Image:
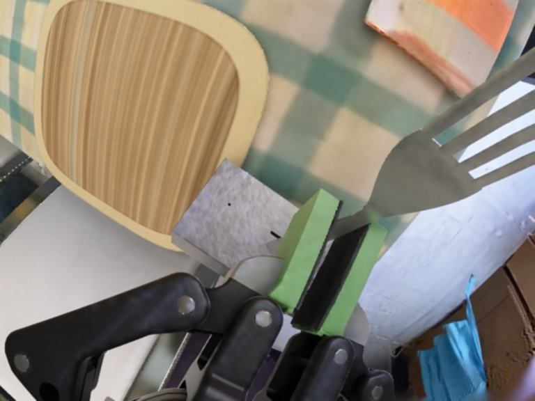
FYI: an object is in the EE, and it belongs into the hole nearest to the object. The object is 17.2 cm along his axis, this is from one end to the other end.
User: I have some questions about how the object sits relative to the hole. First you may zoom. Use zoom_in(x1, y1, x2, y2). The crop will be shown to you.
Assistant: zoom_in(230, 210, 330, 310)
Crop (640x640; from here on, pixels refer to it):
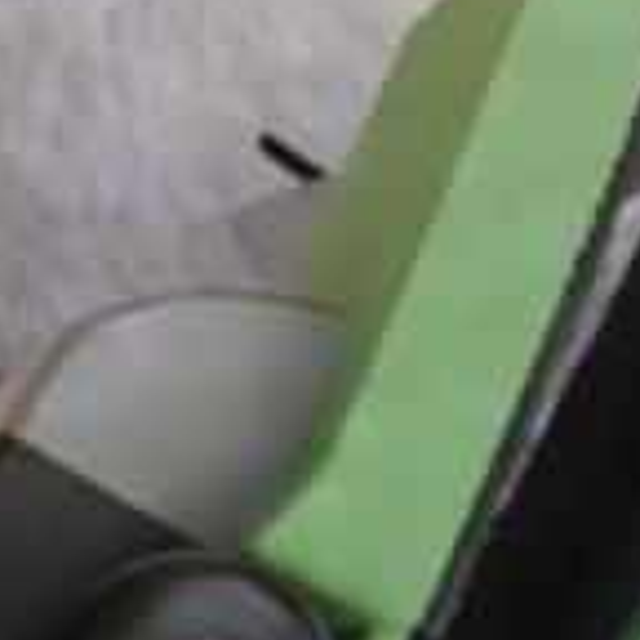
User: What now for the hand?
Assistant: Swing the object's back end 5° to the far side, pivoting on its leading end. Shift the object 6.0 mm toward the top of the picture and 10.6 mm to the far side. Then push it straight in.
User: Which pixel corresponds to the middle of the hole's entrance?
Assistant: (322, 183)
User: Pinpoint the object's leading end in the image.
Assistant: (271, 271)
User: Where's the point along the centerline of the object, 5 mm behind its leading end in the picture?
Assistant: (285, 264)
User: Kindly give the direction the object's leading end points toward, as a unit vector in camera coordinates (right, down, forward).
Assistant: [-0.26, 0.30, 0.92]
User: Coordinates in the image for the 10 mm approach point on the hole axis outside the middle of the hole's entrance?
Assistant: (361, 163)
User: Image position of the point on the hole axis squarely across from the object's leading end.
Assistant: (334, 177)
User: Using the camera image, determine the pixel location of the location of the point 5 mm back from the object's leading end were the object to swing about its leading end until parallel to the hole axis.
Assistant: (289, 263)
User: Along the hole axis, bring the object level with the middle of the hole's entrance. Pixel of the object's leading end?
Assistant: (260, 275)
